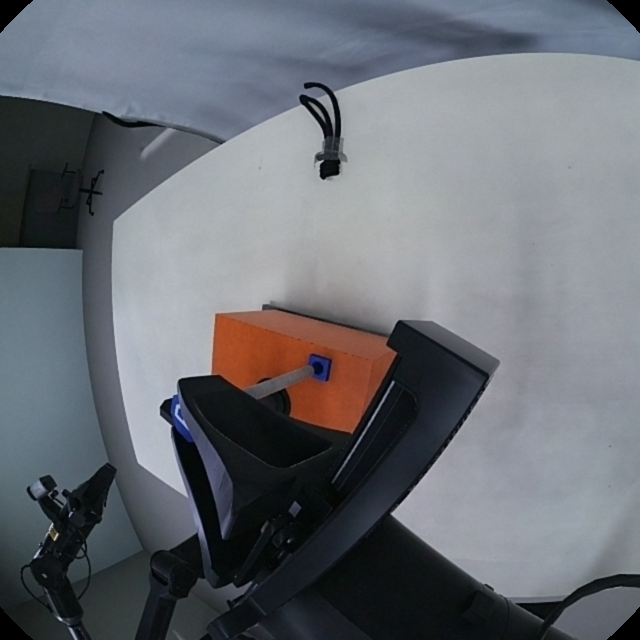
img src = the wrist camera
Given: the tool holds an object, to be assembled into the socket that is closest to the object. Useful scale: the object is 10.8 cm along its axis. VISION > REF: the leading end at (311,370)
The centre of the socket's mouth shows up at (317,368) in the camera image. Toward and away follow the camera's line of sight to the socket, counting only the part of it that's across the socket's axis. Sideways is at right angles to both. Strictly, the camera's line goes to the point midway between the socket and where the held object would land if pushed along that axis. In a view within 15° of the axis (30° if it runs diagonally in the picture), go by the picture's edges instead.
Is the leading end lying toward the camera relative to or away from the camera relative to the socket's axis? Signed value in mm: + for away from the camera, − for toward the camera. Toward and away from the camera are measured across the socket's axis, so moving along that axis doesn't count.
-2
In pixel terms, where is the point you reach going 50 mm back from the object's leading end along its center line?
(267,387)
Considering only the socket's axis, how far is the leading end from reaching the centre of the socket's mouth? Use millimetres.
10 mm
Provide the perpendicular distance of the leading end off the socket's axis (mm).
2 mm
